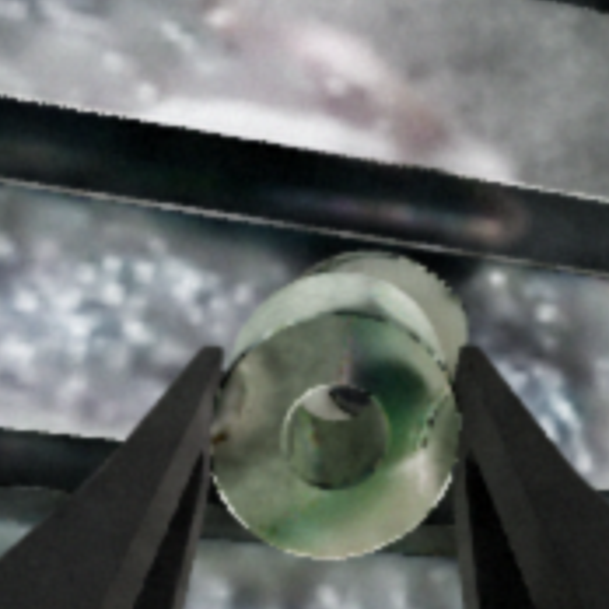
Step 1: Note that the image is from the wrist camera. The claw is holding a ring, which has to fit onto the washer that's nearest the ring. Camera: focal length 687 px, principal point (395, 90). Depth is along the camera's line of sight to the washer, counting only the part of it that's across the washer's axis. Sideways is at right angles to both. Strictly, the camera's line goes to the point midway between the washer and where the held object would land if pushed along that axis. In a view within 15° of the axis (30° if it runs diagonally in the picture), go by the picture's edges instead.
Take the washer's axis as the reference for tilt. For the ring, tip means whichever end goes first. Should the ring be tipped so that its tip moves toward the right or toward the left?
Its tip should move toward the left.
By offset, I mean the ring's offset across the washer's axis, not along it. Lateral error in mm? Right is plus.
-6.4 mm
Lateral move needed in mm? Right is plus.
6.4 mm
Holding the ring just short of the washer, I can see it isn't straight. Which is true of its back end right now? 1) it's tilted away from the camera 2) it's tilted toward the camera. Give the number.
1
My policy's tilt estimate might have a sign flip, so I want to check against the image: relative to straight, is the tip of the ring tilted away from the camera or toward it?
The tip is tilted toward the camera.
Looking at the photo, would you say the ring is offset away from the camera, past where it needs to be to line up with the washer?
No
